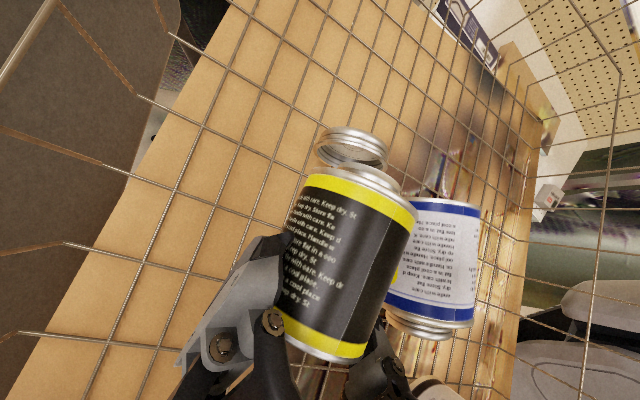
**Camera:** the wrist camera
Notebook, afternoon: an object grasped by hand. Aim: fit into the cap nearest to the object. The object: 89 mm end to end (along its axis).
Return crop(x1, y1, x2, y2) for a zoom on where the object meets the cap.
crop(210, 100, 500, 390)
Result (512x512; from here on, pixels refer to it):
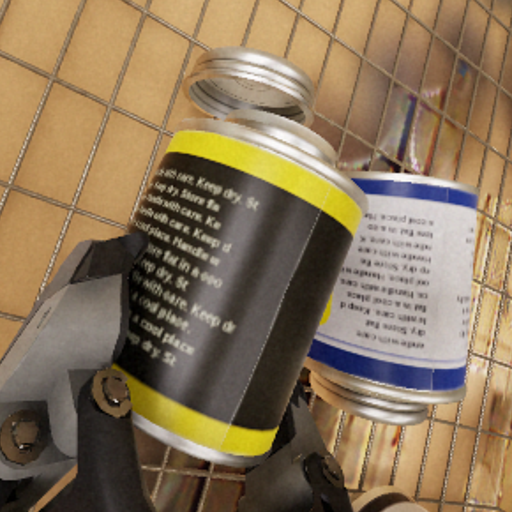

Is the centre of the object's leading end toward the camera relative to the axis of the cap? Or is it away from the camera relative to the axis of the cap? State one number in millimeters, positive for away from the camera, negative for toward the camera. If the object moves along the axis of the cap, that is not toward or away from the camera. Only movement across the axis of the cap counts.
-3.7

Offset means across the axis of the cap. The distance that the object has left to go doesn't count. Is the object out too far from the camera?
No

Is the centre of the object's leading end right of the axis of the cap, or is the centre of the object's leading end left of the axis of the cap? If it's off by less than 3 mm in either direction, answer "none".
right

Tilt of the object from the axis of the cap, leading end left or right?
right

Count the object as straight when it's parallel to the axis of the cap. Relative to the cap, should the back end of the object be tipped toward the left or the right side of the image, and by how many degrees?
Toward the right side, 8 degrees

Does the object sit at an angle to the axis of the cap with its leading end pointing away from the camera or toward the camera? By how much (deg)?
away, 1°
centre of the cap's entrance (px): (245, 107)
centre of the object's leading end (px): (279, 140)
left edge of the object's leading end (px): (227, 117)
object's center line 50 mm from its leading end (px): (219, 274)
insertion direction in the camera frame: [0.29, -0.94, 0.16]
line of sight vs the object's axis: 71°
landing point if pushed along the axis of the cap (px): (286, 114)
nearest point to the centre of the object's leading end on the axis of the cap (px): (238, 132)
